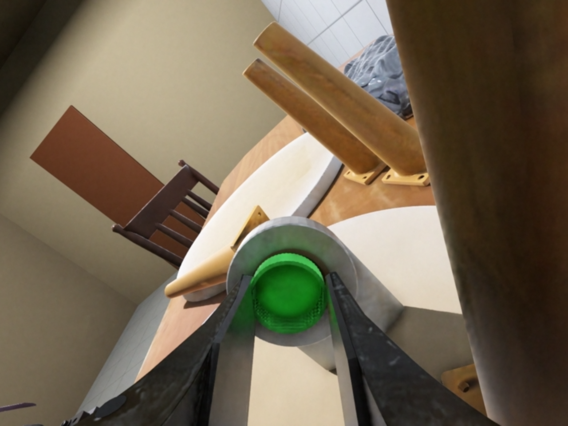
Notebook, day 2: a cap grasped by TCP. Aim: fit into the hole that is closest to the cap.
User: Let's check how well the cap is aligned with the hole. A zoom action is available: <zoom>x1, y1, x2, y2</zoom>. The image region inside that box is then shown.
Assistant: <zoom>210, 200, 360, 350</zoom>
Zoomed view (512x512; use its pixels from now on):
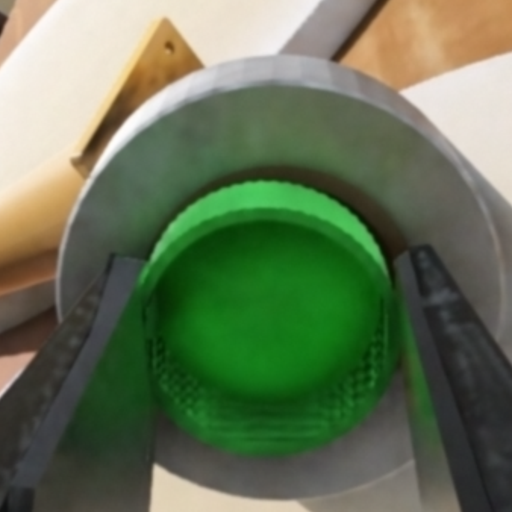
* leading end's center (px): (267,293)
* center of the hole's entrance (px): (279,300)
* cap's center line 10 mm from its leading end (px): (266,328)
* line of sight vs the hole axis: 24 degrees
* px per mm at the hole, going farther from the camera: 6.8
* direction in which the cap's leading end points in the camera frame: [0.02, -0.20, 0.98]
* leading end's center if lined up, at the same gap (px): (279,310)
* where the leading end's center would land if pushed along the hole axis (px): (267,283)
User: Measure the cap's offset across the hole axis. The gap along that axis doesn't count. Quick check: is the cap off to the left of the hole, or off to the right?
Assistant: It's off to the left.
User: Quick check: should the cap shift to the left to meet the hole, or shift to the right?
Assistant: It should shift to the right.
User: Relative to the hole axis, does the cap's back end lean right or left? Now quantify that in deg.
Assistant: 0 degrees
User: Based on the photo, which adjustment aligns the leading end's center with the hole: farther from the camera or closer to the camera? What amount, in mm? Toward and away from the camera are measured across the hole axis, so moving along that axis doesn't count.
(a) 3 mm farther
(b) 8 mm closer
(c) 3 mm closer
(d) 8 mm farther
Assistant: a
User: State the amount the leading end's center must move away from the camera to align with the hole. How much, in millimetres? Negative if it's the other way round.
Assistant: 3
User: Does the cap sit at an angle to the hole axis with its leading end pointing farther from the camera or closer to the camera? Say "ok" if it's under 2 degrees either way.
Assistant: ok
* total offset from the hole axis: 3 mm
